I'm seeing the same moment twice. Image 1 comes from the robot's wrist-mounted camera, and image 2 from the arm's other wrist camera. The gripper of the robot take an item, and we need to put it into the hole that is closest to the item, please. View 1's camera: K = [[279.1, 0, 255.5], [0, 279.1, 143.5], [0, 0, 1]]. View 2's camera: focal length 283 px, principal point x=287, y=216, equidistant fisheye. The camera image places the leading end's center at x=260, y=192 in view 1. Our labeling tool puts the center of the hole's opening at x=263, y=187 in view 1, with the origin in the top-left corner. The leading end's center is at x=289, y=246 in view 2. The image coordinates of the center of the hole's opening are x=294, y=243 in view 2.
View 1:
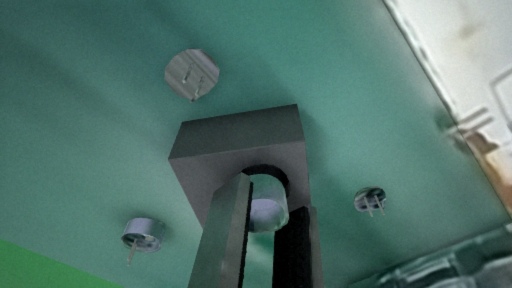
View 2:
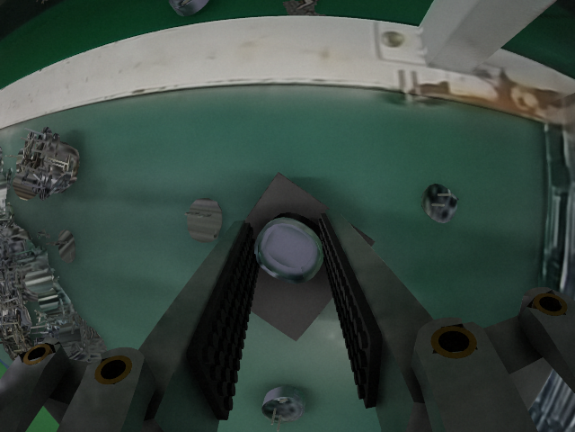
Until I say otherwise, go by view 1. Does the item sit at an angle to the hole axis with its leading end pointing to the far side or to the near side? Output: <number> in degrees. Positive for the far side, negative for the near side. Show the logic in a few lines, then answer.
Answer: If it were straight, the item would be seen about 48° from end-on
It's seen about 51° from end-on
Its tail end leans 51 - 48 = 3° to the far side, so its leading end points to the near side
Final answer: -3
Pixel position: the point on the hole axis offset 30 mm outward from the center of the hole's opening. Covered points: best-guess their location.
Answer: x=264, y=243
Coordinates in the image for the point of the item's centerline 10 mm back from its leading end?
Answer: x=261, y=210
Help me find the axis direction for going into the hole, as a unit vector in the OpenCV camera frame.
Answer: [0.00, -0.61, 0.79]
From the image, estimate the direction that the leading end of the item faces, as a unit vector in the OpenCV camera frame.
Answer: [-0.04, -0.66, 0.75]
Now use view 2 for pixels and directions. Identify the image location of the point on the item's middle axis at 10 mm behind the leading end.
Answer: x=289, y=251
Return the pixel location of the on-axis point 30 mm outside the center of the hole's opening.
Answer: x=287, y=257
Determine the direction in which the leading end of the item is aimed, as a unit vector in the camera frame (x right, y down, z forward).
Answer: [0.02, -0.07, 1.00]
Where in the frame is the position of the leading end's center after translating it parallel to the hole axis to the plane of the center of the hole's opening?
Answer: x=290, y=245
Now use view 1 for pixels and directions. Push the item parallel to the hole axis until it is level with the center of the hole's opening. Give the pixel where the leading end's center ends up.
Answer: x=260, y=186
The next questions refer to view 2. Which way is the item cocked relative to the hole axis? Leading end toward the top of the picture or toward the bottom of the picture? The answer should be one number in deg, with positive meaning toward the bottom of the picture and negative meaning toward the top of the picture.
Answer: -1
